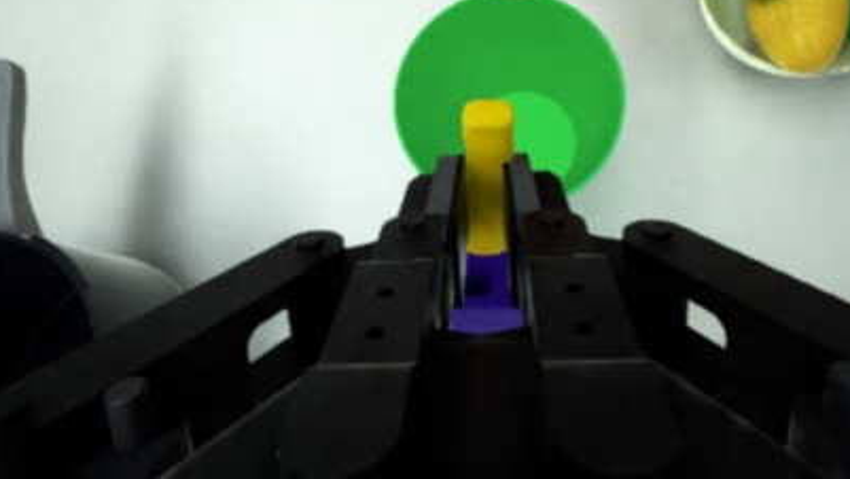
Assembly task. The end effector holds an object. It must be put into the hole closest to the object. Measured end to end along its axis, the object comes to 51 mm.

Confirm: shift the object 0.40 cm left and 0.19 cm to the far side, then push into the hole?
Yes. It's already straight, so go ahead.
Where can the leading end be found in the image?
(485,243)
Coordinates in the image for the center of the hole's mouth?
(471,281)
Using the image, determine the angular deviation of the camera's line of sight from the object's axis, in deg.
35.8
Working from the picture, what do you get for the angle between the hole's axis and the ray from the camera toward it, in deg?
31.3
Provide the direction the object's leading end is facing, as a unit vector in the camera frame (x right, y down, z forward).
[0.01, 0.75, 0.66]
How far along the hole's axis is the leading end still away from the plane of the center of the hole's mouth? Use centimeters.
2.35 cm
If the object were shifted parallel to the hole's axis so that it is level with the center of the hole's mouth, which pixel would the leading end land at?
(484,286)
